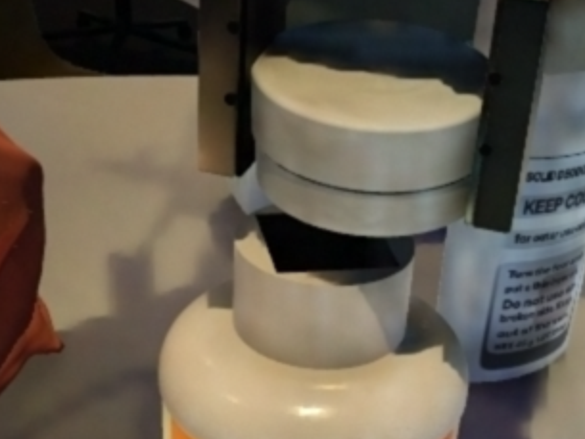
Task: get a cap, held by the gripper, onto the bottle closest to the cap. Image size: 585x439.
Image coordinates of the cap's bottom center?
[371, 173]
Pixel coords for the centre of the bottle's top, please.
[325, 239]
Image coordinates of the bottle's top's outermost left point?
[234, 231]
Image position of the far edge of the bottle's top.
[330, 199]
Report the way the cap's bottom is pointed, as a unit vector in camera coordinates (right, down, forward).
[-0.10, 0.78, 0.61]
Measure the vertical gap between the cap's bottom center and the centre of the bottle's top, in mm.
12.9
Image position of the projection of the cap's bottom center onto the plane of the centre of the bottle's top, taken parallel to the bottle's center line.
[365, 240]
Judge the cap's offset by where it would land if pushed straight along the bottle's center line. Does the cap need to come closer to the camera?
Yes.
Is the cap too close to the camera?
No.
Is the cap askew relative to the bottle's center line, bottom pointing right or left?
right
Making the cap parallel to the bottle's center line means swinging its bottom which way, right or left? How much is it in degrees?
2° left
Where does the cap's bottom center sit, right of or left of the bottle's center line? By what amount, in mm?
6.8 mm right
